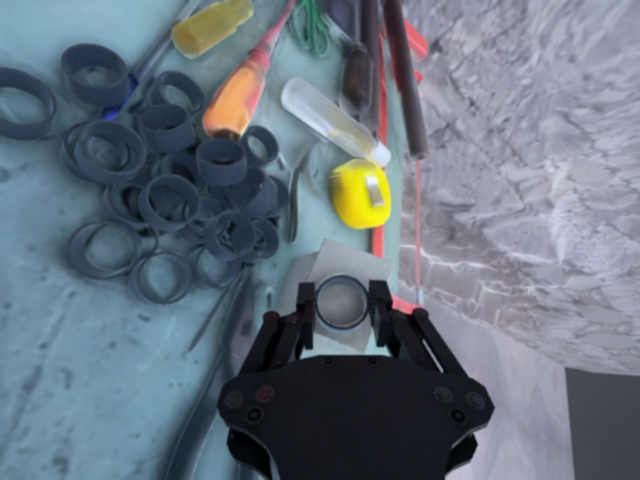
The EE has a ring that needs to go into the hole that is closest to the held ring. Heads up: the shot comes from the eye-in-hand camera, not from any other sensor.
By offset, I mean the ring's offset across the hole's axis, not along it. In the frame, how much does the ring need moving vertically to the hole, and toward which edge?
8 mm, toward the top edge
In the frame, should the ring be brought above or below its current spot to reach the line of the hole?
Above
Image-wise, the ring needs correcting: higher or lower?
Higher
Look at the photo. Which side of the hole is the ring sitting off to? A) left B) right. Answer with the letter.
A
